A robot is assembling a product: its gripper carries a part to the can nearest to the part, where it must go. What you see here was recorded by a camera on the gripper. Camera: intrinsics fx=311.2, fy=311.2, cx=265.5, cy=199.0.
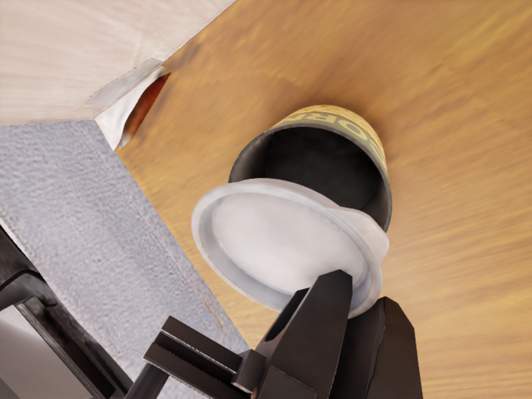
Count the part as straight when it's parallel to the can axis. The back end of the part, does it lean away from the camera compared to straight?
Yes
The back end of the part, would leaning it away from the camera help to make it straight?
No
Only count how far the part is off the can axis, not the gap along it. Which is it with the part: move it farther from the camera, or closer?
Move it closer to the camera, 8.2 mm.
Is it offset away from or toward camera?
Away
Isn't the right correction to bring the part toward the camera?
Yes
